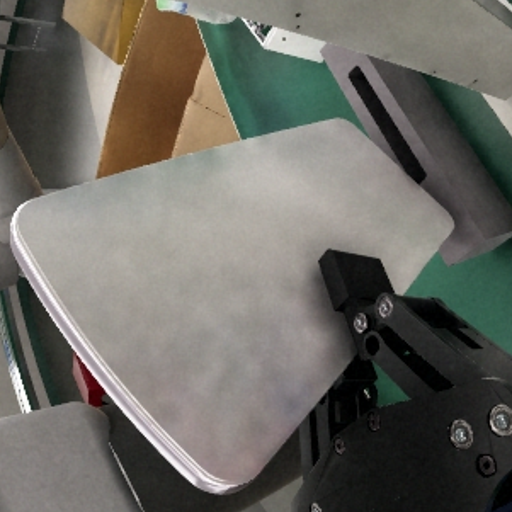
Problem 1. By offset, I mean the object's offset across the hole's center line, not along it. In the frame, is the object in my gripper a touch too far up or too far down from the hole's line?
down
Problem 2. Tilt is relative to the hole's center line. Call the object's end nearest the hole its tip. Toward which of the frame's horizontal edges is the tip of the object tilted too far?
Toward the top edge
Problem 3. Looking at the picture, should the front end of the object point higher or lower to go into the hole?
lower
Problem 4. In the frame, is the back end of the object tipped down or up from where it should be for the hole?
down
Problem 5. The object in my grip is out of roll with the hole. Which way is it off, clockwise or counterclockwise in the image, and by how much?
Counterclockwise, by 9°.
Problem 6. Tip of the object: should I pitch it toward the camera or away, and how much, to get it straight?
Toward, 14°
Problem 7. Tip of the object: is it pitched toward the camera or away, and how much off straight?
Away, 14°
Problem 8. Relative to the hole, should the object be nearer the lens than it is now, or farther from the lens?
Farther
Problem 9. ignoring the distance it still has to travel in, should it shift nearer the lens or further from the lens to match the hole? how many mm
further from the lens, 18.5 mm
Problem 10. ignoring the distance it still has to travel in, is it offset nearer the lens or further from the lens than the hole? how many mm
nearer the lens, 18.5 mm
